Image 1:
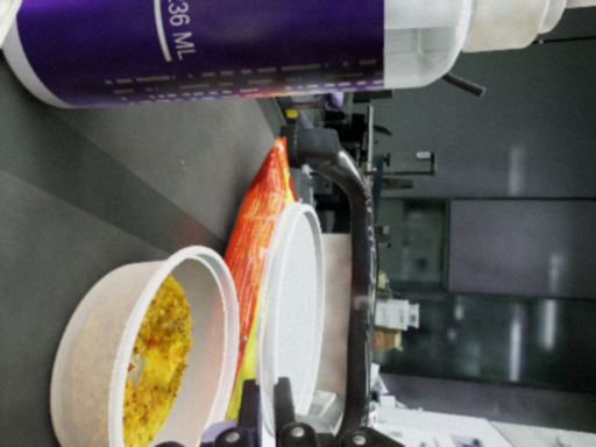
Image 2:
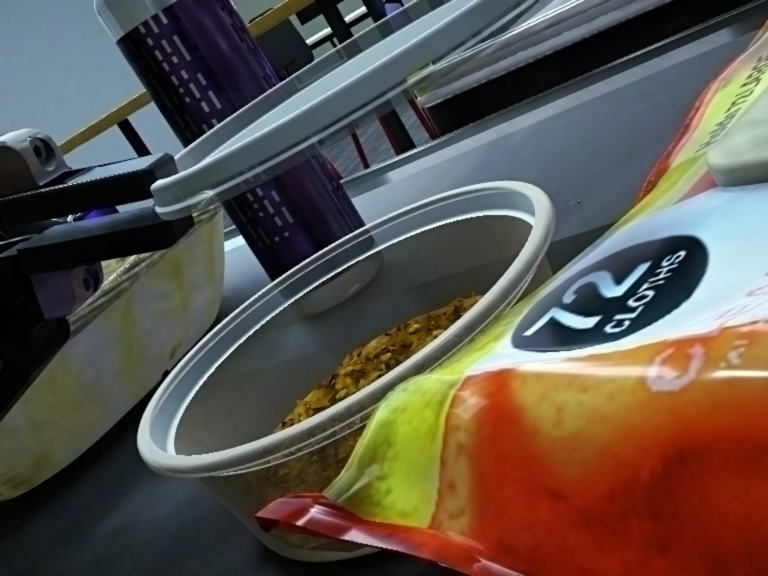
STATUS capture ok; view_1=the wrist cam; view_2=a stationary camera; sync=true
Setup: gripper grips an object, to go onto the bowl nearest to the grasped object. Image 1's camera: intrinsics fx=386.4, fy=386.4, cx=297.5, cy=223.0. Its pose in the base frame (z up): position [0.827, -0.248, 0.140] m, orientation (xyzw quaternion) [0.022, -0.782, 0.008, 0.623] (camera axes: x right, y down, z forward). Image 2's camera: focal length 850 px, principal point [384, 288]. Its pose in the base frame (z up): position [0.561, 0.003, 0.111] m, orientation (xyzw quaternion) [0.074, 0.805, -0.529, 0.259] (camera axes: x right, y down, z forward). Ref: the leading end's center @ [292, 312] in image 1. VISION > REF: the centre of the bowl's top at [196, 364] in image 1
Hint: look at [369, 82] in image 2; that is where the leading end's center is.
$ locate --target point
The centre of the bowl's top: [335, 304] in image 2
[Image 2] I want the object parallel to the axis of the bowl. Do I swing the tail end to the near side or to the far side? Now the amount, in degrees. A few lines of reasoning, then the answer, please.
If it were straight, the object would be seen about 84° from end-on
It's seen about 84° from end-on
Its tail end leans 84 - 84 = 0°
So: 0°

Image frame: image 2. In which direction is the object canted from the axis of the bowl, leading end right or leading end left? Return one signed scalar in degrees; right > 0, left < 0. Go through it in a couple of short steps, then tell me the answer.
Leading end at [369, 82]
10 mm back along its center line: [348, 46]
If it were straight, that would be at [348, 46]
The difference has a component of 0.4 px left
At about 4.07 px/mm, that's 0.4 / 4.07 = 0.1 mm
Its tail end leans asin(0.1 / 10) = 1° that way, so its leading end points right
So: 1

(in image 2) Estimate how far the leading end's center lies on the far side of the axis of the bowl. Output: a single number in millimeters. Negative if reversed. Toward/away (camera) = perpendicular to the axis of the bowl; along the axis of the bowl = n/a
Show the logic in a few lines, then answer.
Image 2: leading end at [369, 82], bowl at [335, 304]
Image 1: leading end at [292, 312], bowl at [196, 364]
Let g be the gap along the axis, d the offset away from image 2's camera, and s the offset to the right in image 2
s ≈ 36.0 mm
In image 2 it looks 42.4 mm out along the axis: 0.96 g + 0.29 d - 0.03 s = 42.4
In image 1 it looks -31.7 mm across the axis (down is positive): -0.78 d - 0.63 s = -31.7
Solving: g = 41.8 mm, d = 11.6 mm
So: 11.6

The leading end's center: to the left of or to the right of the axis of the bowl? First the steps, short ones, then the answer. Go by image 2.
Leading end at [369, 82], bowl at [335, 304]
Gap along the axis ≈ 41.7 mm
Pushed straight on, it lands at [447, 222]
Its miss has a component of 138.9 px right
Scale that way ≈ 3.86 px/mm
Offset = 138.9 / 3.86 = 36.0 mm
So: right

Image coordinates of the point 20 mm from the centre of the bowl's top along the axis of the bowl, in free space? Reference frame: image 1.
[233, 368]

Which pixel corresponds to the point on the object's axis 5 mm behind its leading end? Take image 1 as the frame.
[301, 313]

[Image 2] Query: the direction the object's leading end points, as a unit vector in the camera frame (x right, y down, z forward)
[0.50, 0.81, 0.31]

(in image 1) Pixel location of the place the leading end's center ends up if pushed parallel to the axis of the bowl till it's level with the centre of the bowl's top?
[222, 307]
